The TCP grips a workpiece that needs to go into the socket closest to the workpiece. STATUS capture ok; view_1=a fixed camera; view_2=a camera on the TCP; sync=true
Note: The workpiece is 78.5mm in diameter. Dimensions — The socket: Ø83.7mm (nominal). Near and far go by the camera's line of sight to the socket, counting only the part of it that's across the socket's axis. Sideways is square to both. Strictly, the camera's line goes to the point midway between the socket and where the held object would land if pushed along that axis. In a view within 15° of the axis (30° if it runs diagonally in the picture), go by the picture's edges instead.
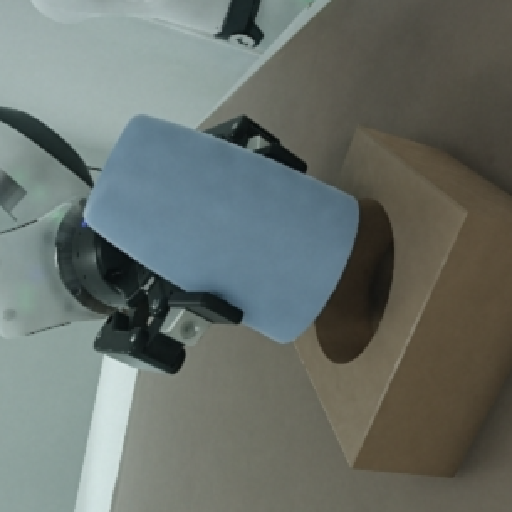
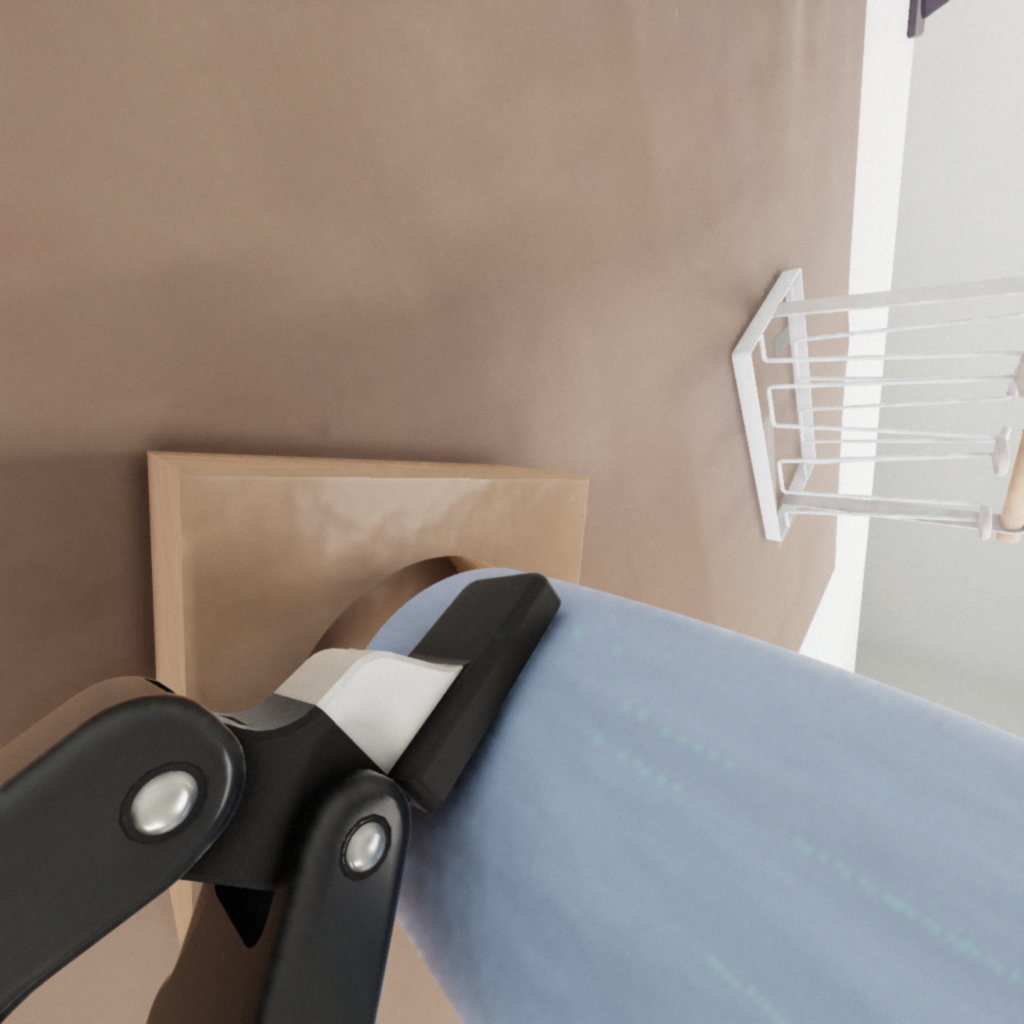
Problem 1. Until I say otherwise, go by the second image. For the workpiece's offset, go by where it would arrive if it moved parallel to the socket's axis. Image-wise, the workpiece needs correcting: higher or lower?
Lower
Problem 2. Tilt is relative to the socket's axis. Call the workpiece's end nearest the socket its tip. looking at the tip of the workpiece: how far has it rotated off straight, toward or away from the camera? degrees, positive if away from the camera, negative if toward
+15°
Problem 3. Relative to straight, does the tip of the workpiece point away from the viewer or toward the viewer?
away
